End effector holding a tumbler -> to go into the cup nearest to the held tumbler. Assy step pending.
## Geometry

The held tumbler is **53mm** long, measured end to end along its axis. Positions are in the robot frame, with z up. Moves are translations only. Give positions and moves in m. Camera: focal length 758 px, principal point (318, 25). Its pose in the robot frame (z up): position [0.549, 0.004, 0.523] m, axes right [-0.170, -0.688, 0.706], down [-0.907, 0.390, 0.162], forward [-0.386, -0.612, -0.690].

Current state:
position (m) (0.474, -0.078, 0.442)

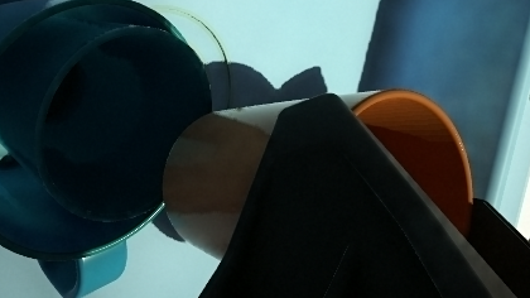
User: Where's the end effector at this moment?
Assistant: (0.474, -0.078, 0.442)
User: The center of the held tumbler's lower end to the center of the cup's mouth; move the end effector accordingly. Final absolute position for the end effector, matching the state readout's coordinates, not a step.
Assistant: (0.493, -0.065, 0.436)
